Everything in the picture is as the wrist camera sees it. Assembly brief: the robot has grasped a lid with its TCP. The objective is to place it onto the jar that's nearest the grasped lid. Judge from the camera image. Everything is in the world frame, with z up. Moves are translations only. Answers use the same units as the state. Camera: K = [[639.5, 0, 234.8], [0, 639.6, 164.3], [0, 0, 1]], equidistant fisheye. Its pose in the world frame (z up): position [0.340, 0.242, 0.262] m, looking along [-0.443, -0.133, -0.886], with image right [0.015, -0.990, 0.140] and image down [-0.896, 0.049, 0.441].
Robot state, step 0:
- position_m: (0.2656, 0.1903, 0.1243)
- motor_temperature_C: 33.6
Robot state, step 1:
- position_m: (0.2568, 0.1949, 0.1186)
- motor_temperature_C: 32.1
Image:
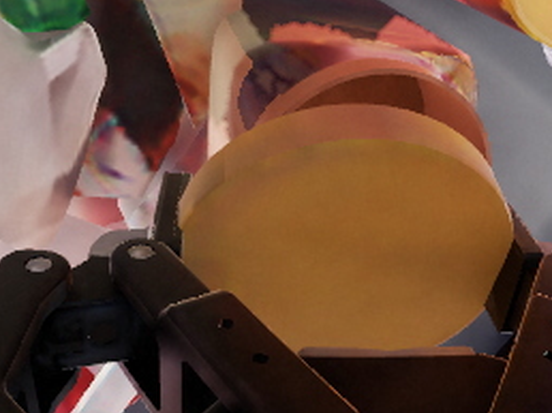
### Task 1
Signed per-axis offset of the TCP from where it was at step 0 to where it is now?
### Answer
(-0.0088, 0.0046, -0.0057)

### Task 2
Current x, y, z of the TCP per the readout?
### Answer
(0.2568, 0.1949, 0.1186)

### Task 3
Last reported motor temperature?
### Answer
32.1 C

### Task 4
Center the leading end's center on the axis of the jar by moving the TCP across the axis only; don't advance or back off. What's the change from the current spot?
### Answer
(-0.0015, -0.0168, 0.0000)
